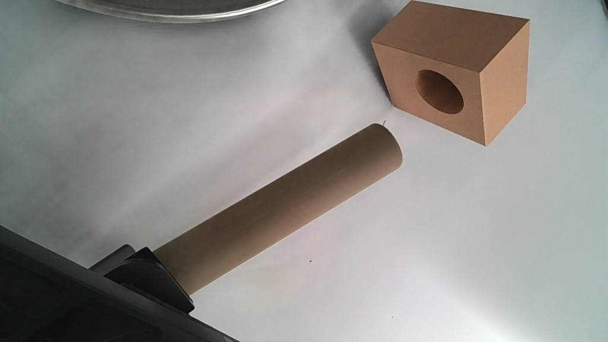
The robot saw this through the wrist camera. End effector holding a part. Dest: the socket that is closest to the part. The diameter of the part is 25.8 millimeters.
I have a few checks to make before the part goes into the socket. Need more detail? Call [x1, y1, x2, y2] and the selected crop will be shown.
[210, 0, 510, 300]
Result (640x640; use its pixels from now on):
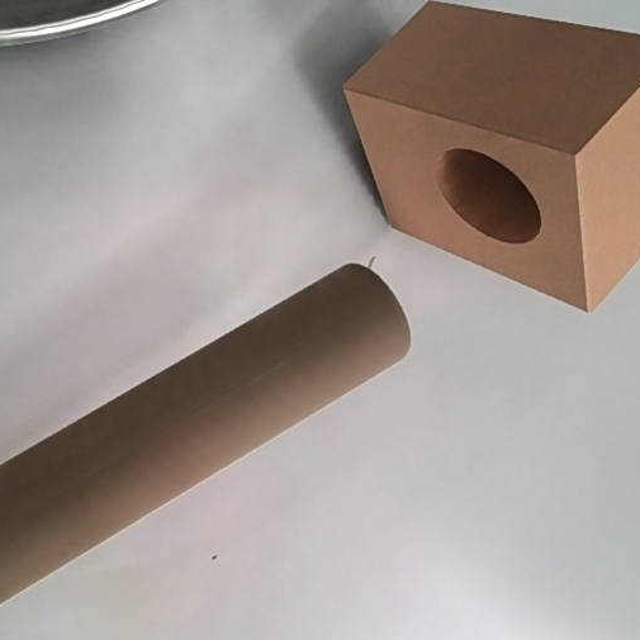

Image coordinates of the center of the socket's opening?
(485, 197)

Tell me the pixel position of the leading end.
(381, 307)

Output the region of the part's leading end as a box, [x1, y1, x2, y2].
[349, 259, 416, 354]

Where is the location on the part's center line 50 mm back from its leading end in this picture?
(197, 416)

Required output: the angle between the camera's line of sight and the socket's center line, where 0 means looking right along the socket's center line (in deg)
60 deg

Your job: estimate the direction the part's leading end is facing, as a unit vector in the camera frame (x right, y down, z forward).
[0.86, -0.50, 0.14]

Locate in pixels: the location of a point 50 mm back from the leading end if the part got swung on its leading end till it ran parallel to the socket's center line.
(234, 463)

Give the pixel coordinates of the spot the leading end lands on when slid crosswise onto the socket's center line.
(383, 305)

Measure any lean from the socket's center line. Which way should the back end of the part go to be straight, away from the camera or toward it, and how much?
Away from the camera, 2 degrees.

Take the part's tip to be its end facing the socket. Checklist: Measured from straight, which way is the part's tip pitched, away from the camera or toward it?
The tip is pitched 2° away from the camera.

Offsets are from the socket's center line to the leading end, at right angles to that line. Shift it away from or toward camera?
Toward

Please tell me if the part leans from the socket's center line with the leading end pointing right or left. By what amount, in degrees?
right, 15 deg

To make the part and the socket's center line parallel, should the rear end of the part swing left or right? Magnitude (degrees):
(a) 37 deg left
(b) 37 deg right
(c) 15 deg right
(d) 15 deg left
c
